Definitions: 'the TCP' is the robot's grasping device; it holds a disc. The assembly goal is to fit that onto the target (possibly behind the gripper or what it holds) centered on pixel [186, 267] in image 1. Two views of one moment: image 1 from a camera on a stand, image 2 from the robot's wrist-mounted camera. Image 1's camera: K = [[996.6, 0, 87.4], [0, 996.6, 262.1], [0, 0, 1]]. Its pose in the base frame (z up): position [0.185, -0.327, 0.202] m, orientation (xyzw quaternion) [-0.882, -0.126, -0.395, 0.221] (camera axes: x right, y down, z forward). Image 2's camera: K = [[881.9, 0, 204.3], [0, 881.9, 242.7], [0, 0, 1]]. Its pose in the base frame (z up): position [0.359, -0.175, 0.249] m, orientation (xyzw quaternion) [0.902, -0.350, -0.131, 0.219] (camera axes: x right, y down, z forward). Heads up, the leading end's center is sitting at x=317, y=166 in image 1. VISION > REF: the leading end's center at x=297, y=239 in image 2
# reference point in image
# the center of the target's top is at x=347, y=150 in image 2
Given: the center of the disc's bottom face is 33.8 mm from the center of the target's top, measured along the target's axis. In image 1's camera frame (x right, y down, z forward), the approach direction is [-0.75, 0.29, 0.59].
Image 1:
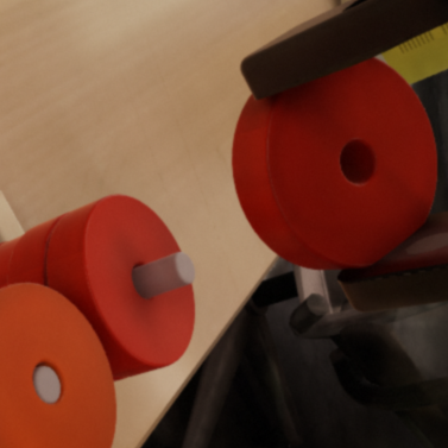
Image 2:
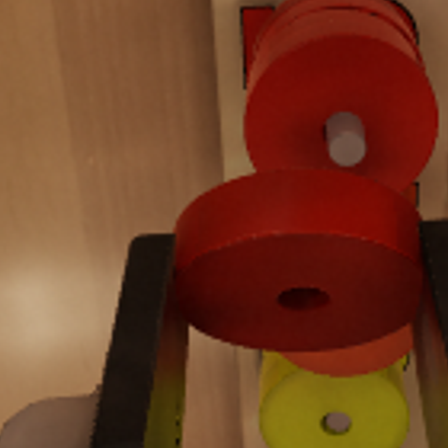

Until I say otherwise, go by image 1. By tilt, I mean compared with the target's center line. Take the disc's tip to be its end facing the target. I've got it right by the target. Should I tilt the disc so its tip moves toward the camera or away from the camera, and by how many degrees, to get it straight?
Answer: Tip toward the camera, 29°

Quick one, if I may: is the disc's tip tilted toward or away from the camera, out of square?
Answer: Away

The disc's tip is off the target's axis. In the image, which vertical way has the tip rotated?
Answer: Up

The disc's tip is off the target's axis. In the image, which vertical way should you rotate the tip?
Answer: Down

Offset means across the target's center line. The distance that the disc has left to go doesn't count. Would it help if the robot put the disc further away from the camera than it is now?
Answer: Yes

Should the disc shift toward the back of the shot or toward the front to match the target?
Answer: Toward the back

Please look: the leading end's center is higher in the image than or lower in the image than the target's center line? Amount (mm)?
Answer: 9.2 mm higher

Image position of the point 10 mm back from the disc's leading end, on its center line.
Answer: x=355, y=158

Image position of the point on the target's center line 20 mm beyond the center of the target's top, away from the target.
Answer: x=273, y=236

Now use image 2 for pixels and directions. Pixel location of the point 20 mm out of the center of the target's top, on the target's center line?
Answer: x=354, y=199

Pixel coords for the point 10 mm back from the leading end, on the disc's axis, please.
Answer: x=298, y=299

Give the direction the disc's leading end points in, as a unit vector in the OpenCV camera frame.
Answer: [0.03, -0.86, 0.51]

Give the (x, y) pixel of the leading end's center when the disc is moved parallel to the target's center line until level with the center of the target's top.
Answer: x=295, y=149

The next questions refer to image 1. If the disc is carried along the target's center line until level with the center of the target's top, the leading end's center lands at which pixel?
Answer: x=165, y=225

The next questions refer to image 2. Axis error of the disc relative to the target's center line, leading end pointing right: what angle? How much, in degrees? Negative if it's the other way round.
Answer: 2

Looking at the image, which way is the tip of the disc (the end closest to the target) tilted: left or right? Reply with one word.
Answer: right

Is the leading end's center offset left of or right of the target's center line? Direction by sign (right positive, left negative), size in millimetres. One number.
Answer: -9.3

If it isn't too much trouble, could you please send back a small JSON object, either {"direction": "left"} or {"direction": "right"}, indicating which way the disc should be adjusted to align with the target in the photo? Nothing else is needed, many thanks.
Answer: {"direction": "right"}
